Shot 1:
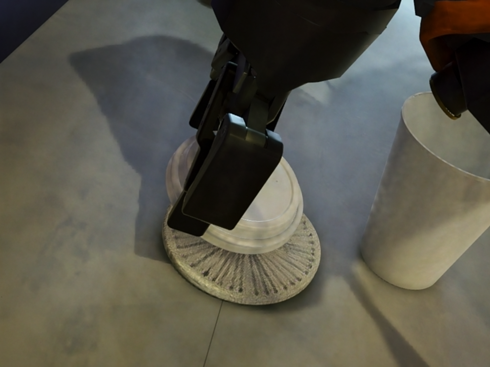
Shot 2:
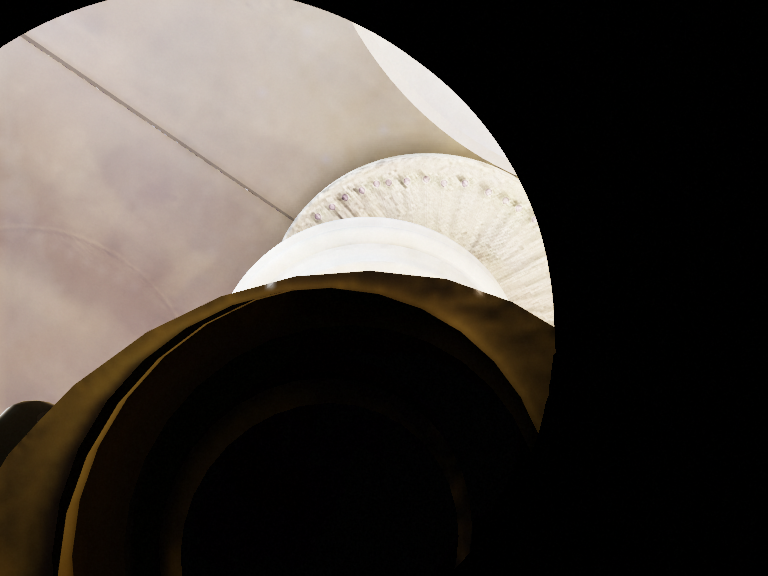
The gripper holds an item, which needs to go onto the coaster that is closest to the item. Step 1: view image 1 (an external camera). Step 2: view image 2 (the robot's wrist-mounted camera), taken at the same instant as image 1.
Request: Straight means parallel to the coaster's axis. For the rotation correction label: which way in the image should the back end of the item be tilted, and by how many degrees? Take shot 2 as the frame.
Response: Left, 9°
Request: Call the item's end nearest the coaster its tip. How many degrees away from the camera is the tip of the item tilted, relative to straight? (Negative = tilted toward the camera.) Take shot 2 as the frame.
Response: 8°
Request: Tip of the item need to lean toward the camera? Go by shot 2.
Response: Yes
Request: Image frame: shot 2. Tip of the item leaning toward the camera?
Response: No
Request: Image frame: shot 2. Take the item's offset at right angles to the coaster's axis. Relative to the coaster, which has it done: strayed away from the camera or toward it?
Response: away
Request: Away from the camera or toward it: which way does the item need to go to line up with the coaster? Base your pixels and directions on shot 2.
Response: toward
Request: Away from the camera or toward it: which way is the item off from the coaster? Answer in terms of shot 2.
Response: away
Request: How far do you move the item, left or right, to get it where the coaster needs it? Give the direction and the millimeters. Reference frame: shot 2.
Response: 13 mm right
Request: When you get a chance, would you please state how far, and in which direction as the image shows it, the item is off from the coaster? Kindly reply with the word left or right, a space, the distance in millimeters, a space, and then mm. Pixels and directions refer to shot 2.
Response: left 13 mm
